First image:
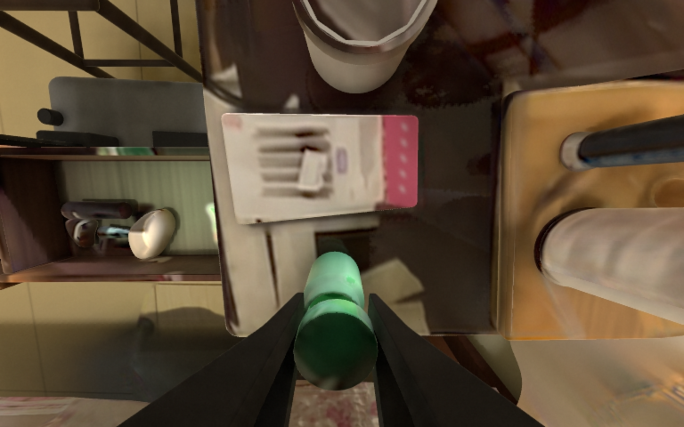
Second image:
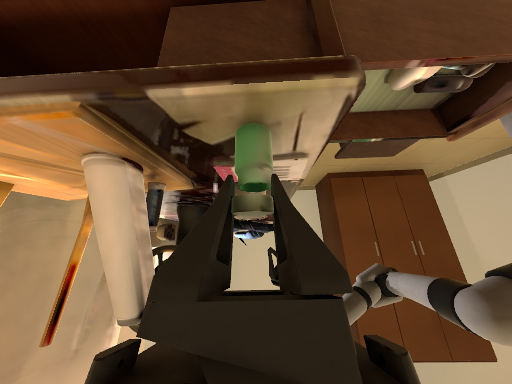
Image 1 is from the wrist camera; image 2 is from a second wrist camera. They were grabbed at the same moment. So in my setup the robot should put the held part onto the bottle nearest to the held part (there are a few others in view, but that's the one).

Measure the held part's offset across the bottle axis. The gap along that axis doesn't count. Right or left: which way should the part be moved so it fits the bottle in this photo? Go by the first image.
left
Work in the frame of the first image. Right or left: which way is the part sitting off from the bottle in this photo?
right
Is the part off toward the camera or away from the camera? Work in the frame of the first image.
away from the camera
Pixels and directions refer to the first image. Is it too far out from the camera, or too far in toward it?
Too far out from the camera, 1.5 mm.
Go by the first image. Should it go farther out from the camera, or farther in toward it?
Farther in toward the camera, 1.5 mm.
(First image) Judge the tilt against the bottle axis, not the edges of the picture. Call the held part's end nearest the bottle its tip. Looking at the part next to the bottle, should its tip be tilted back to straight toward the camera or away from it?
Its tip should be tilted back toward the camera.
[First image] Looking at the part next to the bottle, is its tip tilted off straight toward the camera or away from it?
Its tip is tilted off away from the camera.
